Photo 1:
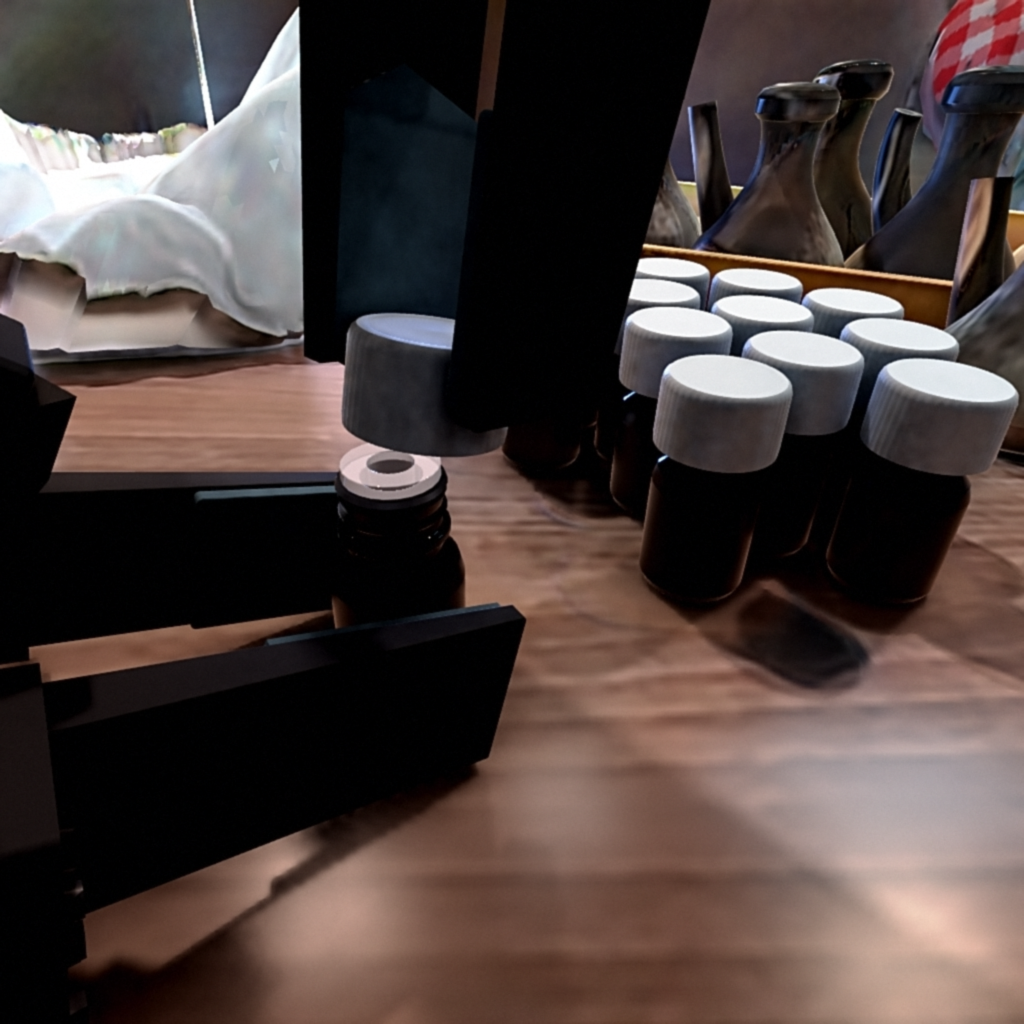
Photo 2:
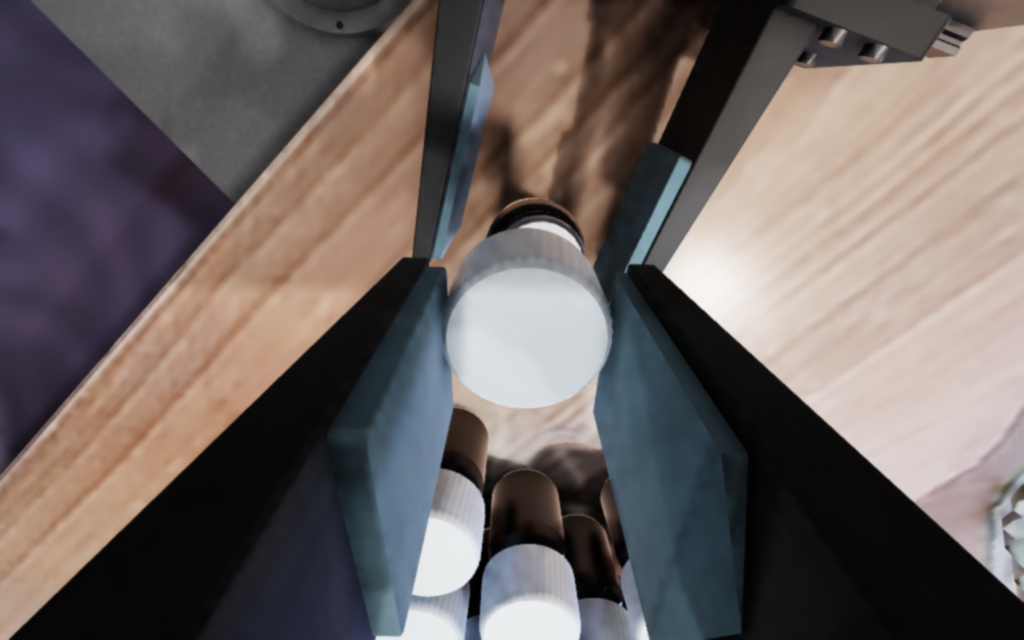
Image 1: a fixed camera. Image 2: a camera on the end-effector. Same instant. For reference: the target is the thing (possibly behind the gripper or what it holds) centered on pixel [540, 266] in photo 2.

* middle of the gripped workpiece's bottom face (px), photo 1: (425, 427)
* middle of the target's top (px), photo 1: (390, 461)
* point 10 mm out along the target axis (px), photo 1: (386, 407)
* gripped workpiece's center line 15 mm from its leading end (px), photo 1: (434, 337)
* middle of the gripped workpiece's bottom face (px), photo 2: (524, 299)
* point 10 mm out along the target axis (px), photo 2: (544, 276)
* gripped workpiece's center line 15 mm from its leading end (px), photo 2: (526, 340)
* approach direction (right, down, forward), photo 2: [0.00, -0.30, 0.95]
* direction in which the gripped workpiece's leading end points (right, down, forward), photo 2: [0.01, -0.47, 0.88]
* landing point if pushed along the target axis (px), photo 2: (524, 292)
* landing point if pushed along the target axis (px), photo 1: (426, 457)

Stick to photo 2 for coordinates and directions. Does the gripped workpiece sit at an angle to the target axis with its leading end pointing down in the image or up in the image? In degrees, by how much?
up, 10 deg

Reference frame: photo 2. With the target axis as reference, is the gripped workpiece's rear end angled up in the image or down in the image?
down

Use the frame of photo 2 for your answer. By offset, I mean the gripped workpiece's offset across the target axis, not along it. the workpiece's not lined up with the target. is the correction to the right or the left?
to the right

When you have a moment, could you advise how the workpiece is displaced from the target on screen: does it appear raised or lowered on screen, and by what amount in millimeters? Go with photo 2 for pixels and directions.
Lowered, 5 mm

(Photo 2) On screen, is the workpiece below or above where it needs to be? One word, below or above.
below

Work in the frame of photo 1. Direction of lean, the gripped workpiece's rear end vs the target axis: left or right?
right

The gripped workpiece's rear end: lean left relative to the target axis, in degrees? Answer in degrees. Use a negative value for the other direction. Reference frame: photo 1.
-8
